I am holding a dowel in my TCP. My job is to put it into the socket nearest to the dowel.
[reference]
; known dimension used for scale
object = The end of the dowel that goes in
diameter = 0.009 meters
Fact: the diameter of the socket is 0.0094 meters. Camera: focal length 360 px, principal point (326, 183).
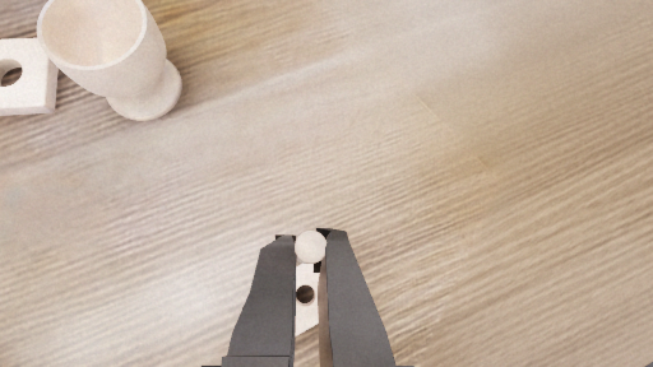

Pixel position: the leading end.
(305, 252)

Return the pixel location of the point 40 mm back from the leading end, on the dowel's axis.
(308, 246)

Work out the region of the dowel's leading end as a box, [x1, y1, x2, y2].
[293, 241, 316, 263]

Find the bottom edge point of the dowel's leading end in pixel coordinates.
(304, 263)

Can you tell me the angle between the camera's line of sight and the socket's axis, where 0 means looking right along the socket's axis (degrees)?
3°

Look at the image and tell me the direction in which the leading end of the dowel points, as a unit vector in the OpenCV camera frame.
[-0.08, 0.23, 0.97]

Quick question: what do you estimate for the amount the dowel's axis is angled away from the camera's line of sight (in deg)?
3°

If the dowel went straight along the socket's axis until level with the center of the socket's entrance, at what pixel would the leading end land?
(303, 256)

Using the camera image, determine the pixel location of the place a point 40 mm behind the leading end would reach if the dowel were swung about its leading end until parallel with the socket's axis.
(307, 244)

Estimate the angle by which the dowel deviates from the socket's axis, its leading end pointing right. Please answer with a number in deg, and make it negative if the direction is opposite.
0

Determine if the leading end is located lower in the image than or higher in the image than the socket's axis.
higher

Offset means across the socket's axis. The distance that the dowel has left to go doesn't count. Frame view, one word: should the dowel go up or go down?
down
